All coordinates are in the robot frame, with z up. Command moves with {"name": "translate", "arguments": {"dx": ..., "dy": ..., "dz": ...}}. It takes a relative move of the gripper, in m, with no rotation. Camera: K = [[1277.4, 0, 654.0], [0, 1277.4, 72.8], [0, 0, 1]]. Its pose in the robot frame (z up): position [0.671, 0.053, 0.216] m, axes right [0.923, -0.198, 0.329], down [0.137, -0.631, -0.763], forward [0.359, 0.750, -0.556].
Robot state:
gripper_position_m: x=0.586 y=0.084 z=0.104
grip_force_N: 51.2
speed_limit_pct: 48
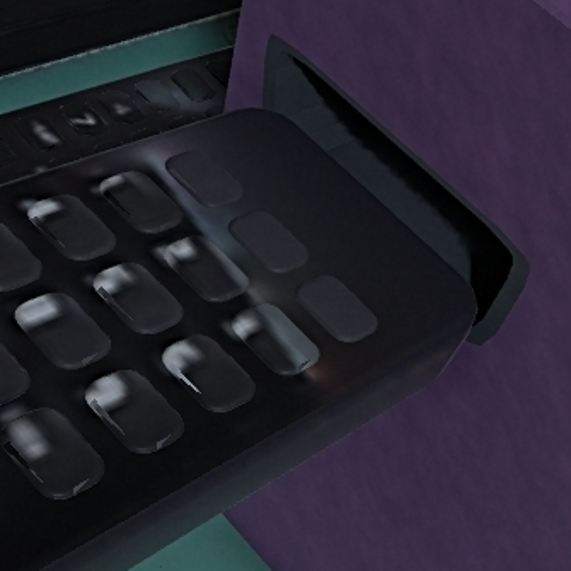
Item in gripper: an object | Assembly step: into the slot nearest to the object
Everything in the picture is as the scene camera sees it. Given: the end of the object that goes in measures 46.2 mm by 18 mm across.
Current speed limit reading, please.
48%
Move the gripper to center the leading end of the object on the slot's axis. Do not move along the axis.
{"name": "translate", "arguments": {"dx": -0.001, "dy": 0.001, "dz": 0.006}}
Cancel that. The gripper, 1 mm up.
{"name": "translate", "arguments": {"dx": 0.000, "dy": 0.000, "dz": 0.001}}
